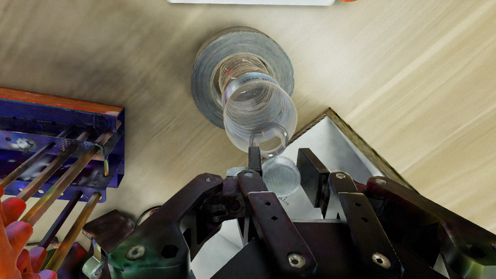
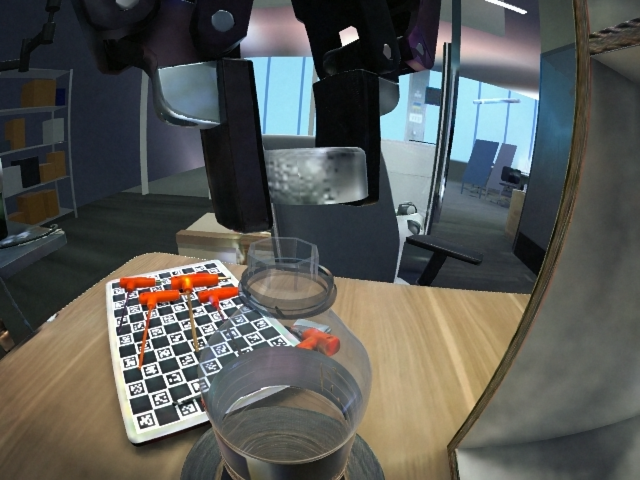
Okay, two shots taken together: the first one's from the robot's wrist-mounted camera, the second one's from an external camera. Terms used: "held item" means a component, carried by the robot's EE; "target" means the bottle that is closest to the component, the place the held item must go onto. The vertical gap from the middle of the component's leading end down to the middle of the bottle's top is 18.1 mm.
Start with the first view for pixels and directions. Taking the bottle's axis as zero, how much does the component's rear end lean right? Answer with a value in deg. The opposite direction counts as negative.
0
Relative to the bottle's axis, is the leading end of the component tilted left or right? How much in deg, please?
0°
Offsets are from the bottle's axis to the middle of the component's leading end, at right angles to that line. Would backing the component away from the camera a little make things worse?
Yes
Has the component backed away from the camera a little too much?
Yes
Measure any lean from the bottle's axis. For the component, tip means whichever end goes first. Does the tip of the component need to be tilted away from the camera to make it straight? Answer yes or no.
no
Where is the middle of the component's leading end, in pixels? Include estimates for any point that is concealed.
[278, 173]
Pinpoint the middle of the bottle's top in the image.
[271, 146]
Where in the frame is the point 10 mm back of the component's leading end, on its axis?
[281, 181]
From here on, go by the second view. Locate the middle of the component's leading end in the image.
[313, 194]
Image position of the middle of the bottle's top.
[283, 249]
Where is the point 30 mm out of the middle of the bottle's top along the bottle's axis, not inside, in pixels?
[287, 142]
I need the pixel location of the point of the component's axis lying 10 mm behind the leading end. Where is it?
[312, 153]
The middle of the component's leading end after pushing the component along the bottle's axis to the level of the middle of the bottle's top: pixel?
[309, 261]
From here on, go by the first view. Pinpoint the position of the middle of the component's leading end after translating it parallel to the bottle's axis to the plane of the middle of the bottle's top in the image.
[272, 158]
